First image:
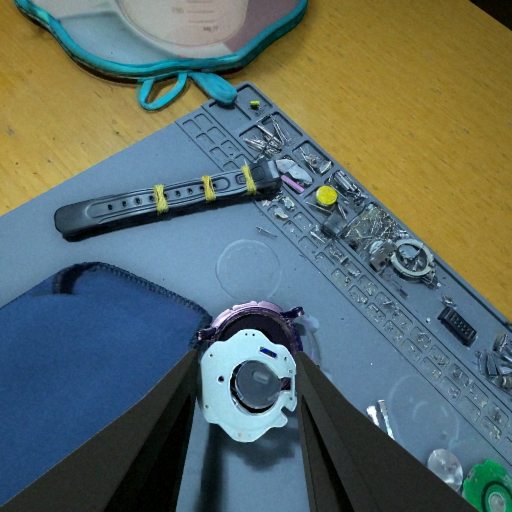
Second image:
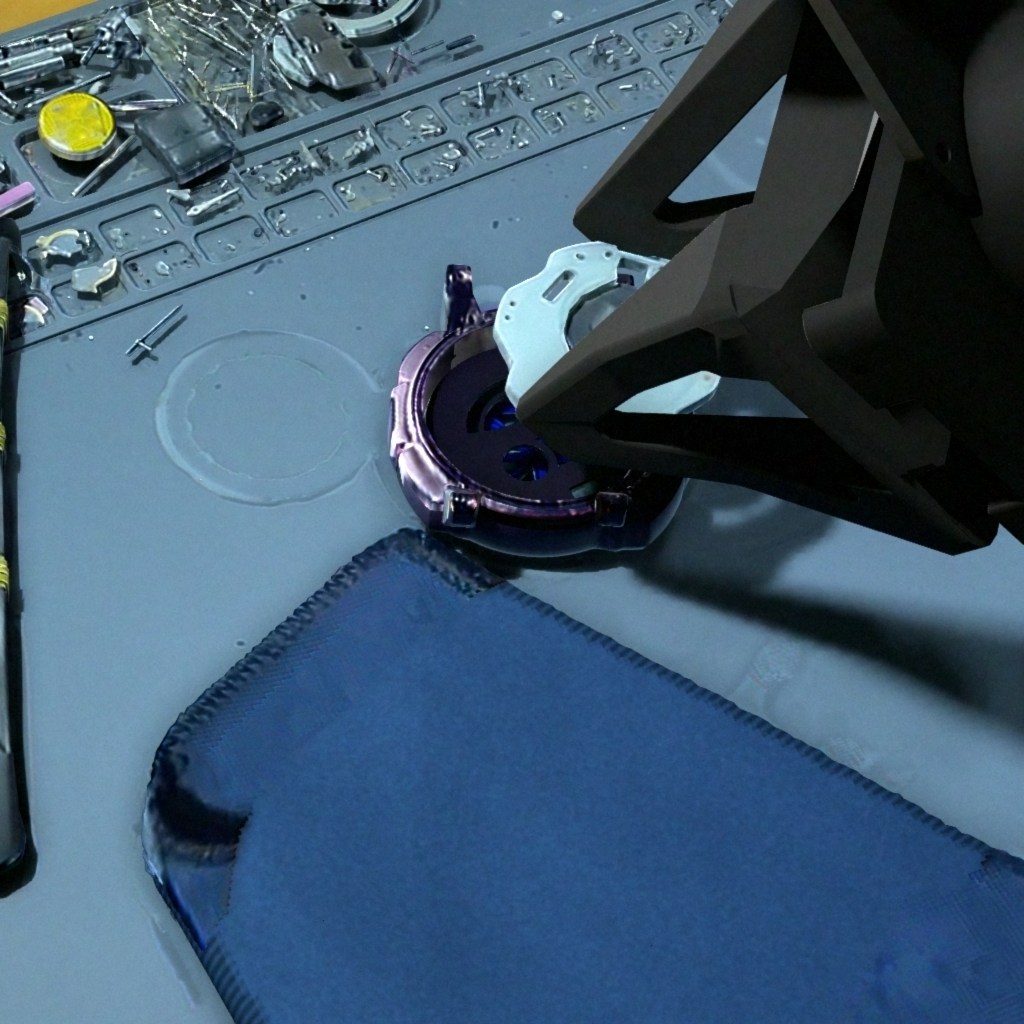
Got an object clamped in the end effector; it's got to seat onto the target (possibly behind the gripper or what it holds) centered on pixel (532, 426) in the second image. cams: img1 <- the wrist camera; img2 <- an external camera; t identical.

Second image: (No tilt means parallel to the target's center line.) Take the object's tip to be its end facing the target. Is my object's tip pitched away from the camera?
Yes.
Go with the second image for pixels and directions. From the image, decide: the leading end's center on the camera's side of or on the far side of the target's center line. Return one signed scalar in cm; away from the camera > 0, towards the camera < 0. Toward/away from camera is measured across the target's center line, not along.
-0.84
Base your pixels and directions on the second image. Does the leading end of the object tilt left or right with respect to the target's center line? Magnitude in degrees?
Left, 1°
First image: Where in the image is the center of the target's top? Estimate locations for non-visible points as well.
[254, 350]
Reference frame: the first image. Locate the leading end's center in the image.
[247, 381]
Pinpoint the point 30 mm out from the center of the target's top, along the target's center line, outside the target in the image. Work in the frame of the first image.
[264, 350]
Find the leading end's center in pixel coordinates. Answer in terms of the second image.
[607, 350]
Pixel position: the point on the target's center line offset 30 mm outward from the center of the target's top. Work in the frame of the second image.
[549, 316]
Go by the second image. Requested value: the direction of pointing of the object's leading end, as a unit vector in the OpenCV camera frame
[-0.09, 0.48, 0.87]
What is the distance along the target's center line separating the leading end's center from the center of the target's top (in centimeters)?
3.32 cm
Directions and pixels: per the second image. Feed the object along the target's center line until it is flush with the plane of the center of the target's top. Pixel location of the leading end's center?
[587, 473]
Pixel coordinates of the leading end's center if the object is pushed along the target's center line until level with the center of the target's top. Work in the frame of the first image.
[240, 374]
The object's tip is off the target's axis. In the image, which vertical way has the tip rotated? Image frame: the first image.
Up
